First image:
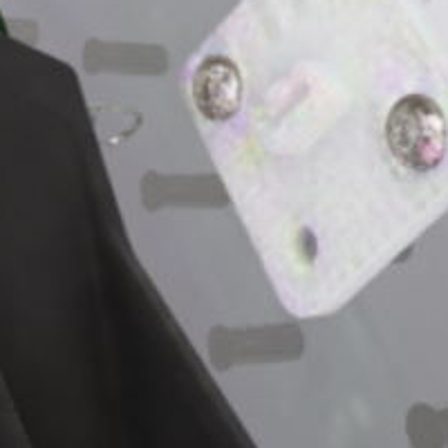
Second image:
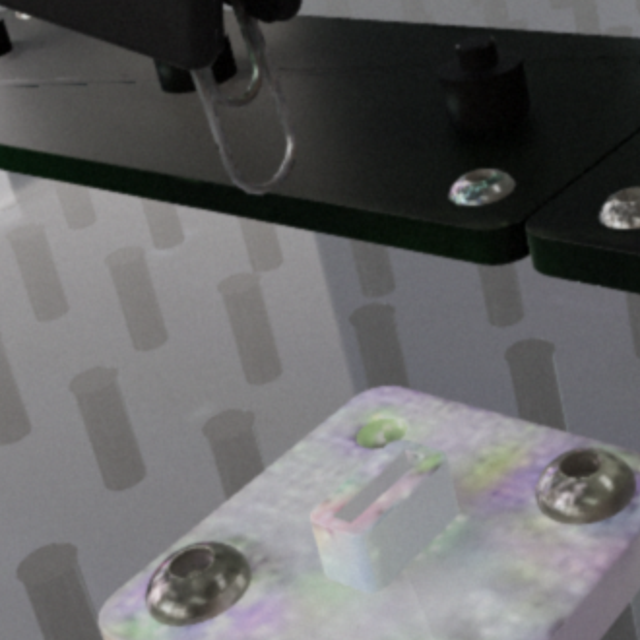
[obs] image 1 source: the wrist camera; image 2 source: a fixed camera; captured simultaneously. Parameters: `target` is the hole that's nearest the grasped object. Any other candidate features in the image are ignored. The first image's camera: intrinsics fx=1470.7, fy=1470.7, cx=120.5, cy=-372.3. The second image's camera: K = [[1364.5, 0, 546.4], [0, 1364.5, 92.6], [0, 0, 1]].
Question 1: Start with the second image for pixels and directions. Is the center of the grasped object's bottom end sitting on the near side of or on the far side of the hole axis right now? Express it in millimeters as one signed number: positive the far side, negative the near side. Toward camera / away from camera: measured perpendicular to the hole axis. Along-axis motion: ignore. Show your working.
The second image: leading end at [275, 188], hole at [379, 484]
The first image: leading end at [137, 127], hole at [283, 106]
Let g be the gap along the axis, d the offset away from the second image's camera, and s the offset to the right in the second image
s ≈ -2.4 mm
In the second image it looks 25.2 mm out along the axis: 0.82 g + 0.57 d + 0.01 s = 25.2
In the first image it looks 3.2 mm across the axis (down is positive): 1.0 d - 0.03 s = 3.2
Solving: g = 28.6 mm, d = 3.1 mm
Answer: 3.1
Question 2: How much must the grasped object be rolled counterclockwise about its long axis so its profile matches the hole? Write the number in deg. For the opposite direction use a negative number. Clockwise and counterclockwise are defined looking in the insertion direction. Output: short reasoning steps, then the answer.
Across its leading end, its midline runs from [251, 206] to [299, 172]
Matched to the hole, that would run from [251, 206] to [298, 172]
So it's rolled about 0°
Answer: 0
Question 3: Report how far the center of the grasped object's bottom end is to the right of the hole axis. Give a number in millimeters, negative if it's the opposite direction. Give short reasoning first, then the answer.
Leading end at [275, 188], hole at [379, 484]
Gap along the axis ≈ 28.5 mm
Pushed straight in, it lands at [348, 472]
Its miss has a component of 26.9 px left
Scale that way ≈ 11.42 px/mm
Offset = 26.9 / 11.42 = 2.4 mm
Answer: -2.4
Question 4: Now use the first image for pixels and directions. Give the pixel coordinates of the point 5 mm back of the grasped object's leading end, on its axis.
[108, 126]
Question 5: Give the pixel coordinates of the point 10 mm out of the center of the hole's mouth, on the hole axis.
[231, 104]
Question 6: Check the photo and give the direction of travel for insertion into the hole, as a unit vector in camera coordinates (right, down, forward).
[0.74, 0.24, 0.63]
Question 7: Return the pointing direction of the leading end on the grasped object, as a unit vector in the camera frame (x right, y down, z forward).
[0.68, 0.26, 0.68]
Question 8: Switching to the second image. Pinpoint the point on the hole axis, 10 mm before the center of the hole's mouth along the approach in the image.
[355, 388]
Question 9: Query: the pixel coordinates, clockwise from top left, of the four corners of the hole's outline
[332, 514], [404, 449], [423, 455], [351, 521]
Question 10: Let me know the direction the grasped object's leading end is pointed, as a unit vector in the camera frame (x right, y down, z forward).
[0.23, 0.90, 0.38]
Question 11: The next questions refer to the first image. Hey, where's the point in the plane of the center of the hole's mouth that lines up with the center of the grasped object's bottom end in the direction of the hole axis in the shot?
[296, 133]
